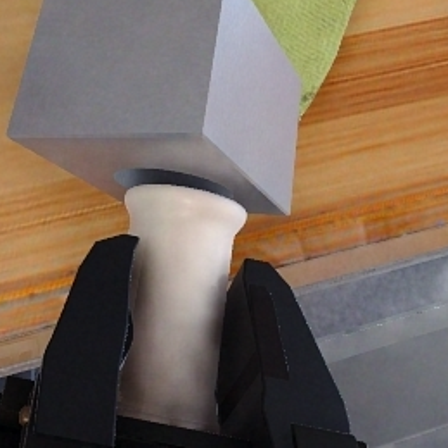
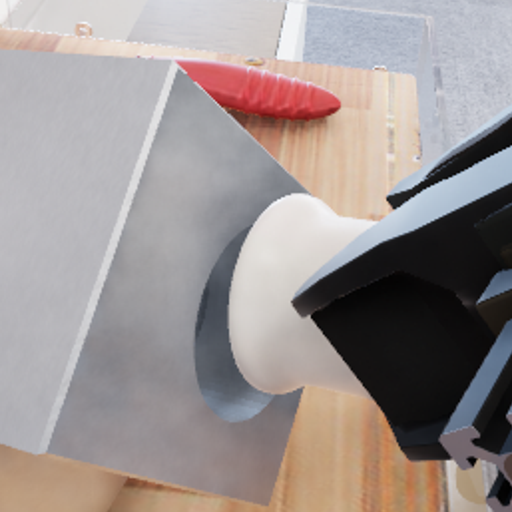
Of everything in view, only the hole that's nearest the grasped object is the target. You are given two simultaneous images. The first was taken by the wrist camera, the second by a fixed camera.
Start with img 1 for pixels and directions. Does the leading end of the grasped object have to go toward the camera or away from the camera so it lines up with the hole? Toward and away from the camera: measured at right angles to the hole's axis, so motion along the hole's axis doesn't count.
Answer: away

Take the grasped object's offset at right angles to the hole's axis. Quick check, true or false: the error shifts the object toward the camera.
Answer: True

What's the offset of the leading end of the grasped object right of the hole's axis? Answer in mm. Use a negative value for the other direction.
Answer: 4

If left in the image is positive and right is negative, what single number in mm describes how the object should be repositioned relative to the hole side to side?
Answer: +4 mm
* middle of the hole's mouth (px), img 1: (172, 187)
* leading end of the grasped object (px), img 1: (185, 201)
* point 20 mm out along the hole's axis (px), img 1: (159, 265)
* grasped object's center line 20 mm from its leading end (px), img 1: (173, 282)
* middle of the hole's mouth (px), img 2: (254, 322)
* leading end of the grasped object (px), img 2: (281, 292)
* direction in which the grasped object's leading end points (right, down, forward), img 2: [-0.87, -0.18, 0.45]
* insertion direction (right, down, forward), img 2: [-0.87, -0.18, 0.46]
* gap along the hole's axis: 4 mm
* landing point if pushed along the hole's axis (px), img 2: (259, 288)
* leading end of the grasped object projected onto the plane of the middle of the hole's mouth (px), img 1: (187, 186)
